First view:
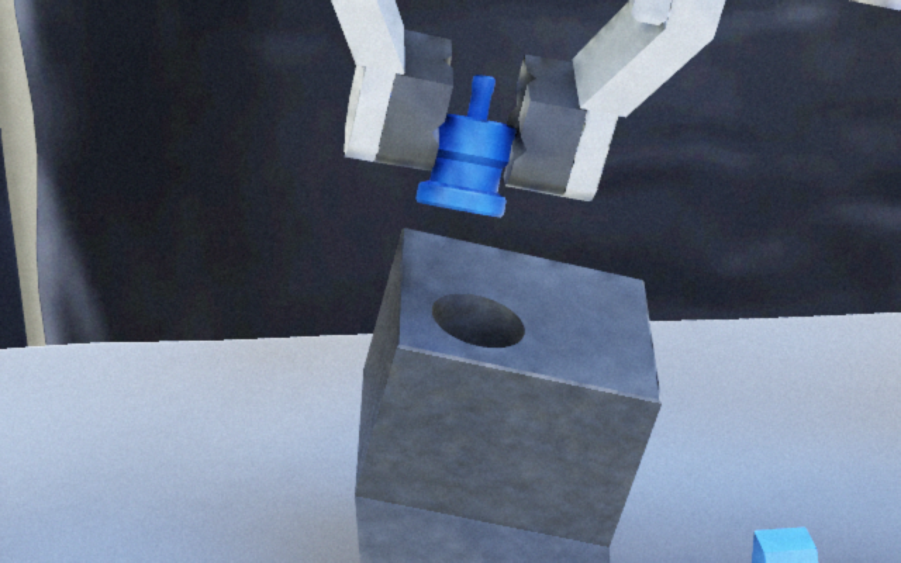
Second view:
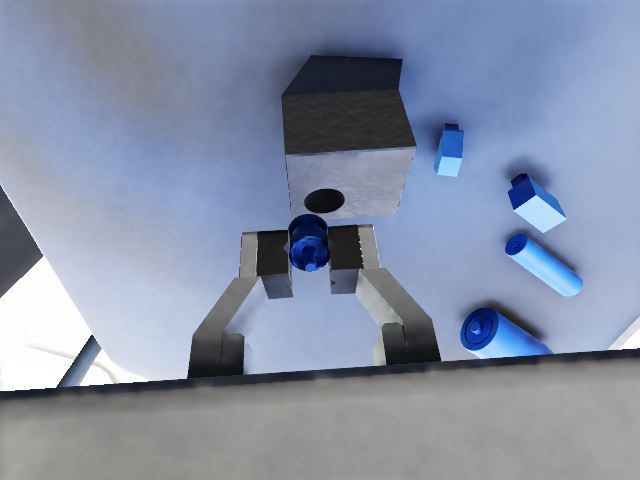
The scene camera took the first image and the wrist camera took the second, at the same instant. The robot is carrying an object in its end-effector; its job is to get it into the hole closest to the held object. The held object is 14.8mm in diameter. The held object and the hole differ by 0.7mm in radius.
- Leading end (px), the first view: [459, 209]
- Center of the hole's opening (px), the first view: [478, 320]
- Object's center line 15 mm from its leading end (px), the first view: [475, 120]
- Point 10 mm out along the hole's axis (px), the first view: [493, 270]
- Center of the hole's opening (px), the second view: [324, 201]
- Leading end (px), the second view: [308, 231]
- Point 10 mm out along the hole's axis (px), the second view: [327, 222]
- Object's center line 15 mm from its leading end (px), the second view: [309, 254]
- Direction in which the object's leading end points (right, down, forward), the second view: [-0.05, -0.51, 0.86]
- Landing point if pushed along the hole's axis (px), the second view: [304, 194]
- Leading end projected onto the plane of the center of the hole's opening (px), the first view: [434, 294]
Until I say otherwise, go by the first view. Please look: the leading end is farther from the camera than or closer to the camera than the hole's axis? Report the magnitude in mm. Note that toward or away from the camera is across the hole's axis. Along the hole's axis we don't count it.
4.1 mm farther
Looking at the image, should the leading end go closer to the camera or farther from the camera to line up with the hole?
Closer
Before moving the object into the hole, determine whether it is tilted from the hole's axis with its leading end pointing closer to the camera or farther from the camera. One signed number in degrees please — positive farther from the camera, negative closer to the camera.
-27
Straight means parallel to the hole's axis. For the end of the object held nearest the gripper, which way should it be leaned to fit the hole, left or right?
right
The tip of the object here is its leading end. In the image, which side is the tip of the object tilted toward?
Right
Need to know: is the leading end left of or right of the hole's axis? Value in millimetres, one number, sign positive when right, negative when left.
-8.3
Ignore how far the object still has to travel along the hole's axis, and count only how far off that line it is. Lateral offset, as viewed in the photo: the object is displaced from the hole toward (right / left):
Left
